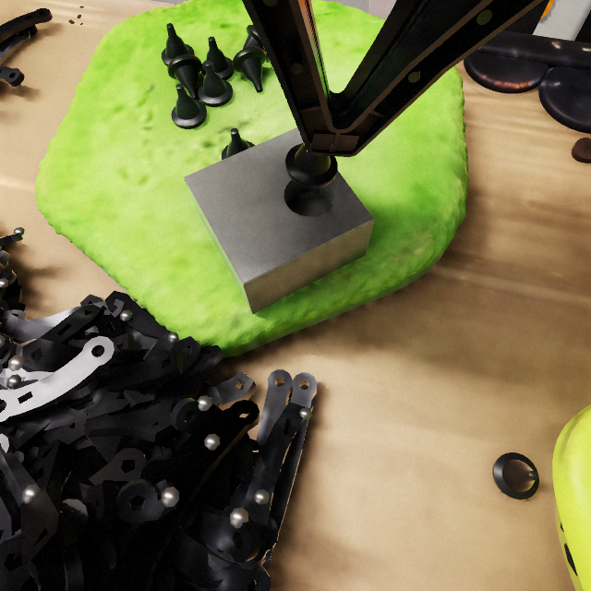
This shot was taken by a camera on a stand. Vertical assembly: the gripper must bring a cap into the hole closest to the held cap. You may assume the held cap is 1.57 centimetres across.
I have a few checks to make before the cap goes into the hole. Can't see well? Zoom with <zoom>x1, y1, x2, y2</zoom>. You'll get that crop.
<zoom>250, 110, 370, 230</zoom>
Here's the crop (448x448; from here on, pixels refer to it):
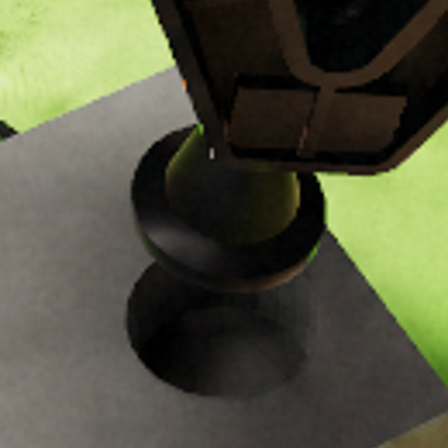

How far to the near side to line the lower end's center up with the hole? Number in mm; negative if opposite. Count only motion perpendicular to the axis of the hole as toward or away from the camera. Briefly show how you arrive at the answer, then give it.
Lower end at (224, 221), hole at (222, 316)
Gap along the axis ≈ 14.5 mm
Pushed straight in, it lands at (223, 329)
Its miss has a component of 13.9 px to the near side
Scale that way ≈ 9.24 px/mm
Offset = 13.9 / 9.24 = 1.5 mm
Answer: -1.5

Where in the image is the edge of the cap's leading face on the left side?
(127, 211)

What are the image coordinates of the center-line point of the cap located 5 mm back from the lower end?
(234, 178)

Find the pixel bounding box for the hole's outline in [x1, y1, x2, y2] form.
[125, 238, 319, 397]

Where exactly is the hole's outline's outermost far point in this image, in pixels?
(222, 237)

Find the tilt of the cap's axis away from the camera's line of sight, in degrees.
42°

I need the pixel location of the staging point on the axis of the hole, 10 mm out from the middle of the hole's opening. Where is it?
(222, 243)

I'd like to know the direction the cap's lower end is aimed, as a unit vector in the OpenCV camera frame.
[-0.13, 0.41, 0.90]
